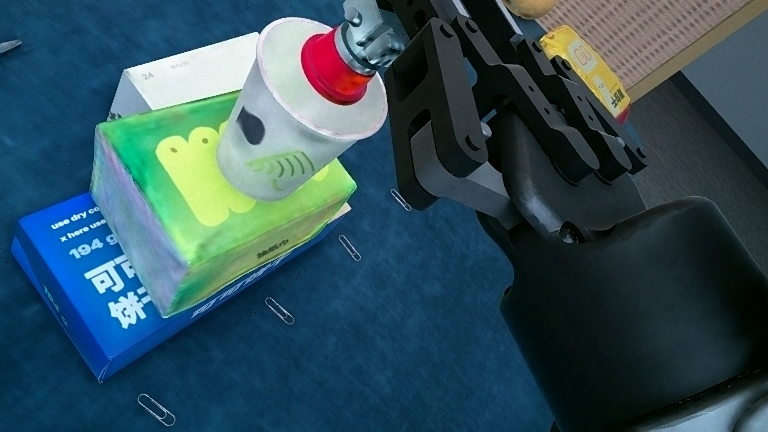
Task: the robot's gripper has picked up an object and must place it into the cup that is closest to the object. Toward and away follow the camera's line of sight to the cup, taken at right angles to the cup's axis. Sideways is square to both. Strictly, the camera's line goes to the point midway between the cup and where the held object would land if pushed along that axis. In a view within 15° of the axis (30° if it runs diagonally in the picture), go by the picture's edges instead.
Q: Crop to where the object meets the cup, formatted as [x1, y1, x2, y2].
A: [160, 0, 420, 260]
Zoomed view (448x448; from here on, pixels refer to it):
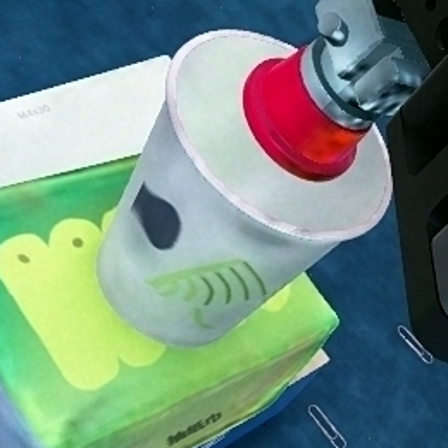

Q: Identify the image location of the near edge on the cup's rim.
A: (237, 197)

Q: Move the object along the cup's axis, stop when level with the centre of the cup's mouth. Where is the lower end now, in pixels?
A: (282, 142)

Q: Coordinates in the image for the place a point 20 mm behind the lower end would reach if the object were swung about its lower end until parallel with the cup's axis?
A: (329, 79)

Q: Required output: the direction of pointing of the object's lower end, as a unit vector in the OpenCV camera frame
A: [-0.66, 0.36, 0.67]

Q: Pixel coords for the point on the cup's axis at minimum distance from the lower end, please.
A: (299, 115)

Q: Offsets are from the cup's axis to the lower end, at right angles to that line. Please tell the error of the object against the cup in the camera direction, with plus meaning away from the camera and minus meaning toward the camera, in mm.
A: -5 mm

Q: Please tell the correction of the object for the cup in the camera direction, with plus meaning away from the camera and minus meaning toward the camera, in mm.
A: +5 mm

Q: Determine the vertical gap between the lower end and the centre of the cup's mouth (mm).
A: 7

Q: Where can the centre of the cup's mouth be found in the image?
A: (287, 131)

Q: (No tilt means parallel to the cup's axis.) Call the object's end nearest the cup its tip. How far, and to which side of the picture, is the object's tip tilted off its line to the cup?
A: 9° to the left

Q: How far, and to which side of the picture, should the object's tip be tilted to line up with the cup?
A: 9° to the right

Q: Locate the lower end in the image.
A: (294, 126)
